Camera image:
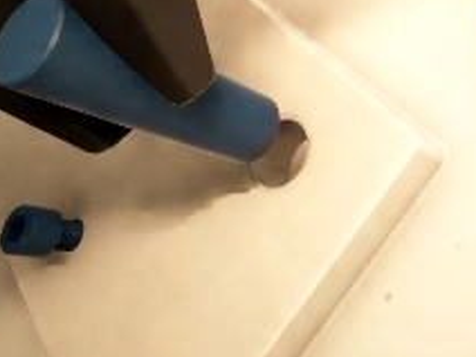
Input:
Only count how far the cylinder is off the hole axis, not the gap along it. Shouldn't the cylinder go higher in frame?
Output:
No
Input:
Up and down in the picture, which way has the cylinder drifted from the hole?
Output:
Up
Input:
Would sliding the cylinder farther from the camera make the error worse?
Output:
No
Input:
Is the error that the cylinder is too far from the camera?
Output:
No
